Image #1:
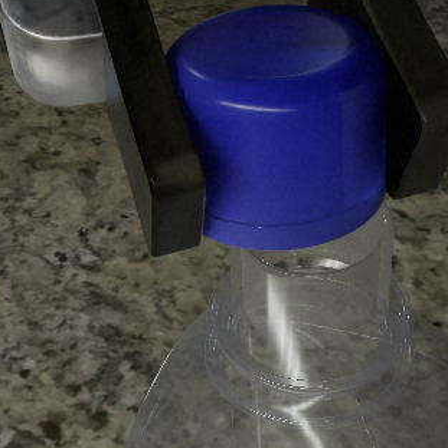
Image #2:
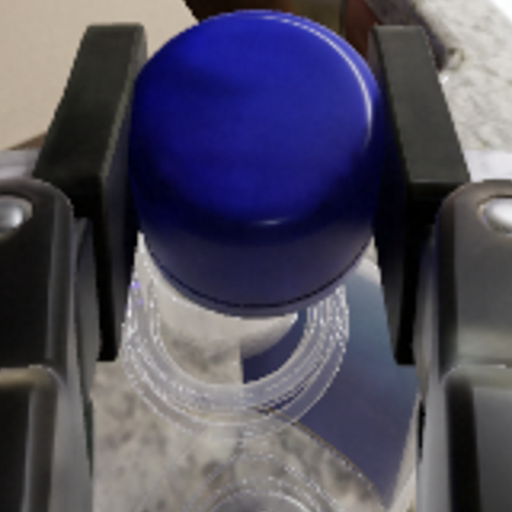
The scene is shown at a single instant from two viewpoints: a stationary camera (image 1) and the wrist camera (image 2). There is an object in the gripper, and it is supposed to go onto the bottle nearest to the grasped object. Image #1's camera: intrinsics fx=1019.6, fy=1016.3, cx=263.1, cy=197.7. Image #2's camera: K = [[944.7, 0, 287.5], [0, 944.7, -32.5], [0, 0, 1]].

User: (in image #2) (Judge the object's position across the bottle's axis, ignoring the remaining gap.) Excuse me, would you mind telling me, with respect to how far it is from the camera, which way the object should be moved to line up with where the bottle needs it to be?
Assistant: Farther from the camera
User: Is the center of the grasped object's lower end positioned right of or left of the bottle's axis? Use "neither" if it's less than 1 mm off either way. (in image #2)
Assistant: Right
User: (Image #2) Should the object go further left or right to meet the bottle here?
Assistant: left
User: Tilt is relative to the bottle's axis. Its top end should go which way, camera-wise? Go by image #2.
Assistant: Away from the camera.
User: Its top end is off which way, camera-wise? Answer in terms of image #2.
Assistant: Toward the camera.
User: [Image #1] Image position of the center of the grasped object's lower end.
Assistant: (279, 188)
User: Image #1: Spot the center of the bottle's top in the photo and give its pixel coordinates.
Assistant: (310, 223)
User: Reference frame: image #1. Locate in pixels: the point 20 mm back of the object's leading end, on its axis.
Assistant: (273, 65)
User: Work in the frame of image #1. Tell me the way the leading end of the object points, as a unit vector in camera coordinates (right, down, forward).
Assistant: [0.06, 0.82, 0.56]
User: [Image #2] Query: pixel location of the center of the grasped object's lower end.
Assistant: (258, 201)
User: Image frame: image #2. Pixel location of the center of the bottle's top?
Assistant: (224, 232)
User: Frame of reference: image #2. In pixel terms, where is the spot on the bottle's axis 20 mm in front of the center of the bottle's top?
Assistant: (216, 147)
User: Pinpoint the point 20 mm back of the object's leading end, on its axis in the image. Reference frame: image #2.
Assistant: (254, 121)
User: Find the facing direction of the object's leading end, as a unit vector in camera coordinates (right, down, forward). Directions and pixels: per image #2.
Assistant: [0.00, 0.64, 0.77]
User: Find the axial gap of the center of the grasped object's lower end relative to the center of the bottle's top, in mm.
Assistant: 8 mm
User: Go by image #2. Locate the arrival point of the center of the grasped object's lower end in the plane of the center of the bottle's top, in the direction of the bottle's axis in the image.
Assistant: (260, 233)
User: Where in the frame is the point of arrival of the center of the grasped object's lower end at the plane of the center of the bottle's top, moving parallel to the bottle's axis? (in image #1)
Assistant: (280, 229)
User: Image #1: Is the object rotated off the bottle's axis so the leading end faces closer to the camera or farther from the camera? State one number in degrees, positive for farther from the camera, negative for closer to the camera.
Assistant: -5
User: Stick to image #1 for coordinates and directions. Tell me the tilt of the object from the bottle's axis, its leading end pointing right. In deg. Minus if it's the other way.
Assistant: +2
